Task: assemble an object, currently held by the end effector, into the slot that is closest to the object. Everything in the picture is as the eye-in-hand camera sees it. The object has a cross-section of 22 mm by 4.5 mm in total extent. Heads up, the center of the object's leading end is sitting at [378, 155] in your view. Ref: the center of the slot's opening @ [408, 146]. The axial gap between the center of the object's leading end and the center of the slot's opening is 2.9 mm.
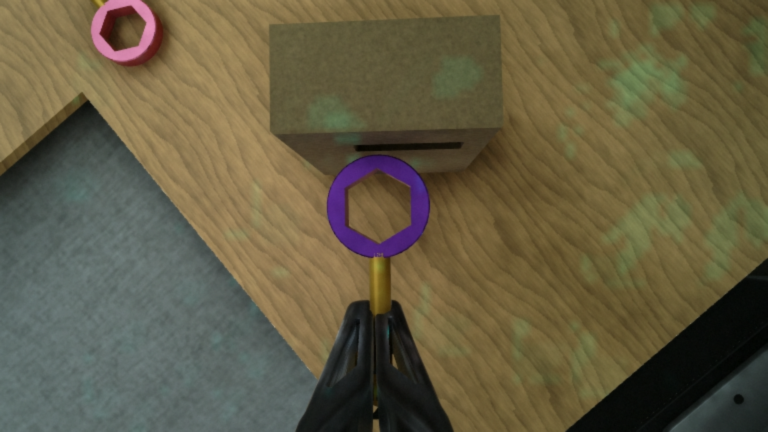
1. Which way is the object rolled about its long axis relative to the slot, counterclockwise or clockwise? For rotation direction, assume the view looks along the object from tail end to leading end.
counterclockwise
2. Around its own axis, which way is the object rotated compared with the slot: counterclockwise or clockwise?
counterclockwise
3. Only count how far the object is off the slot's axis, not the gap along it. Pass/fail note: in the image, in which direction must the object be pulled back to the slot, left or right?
Right
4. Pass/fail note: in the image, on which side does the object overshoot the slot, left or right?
Left
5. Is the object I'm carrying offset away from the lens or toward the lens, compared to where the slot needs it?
It's offset toward the lens.
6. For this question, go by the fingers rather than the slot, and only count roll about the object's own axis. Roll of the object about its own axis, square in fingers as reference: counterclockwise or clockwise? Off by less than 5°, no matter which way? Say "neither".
counterclockwise
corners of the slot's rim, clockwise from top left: [352, 145], [464, 141], [460, 148], [356, 151]
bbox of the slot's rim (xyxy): [352, 141, 464, 151]
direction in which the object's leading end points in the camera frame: [-0.01, -1.00, 0.02]
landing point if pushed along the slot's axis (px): [377, 142]
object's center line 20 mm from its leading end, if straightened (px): [379, 248]
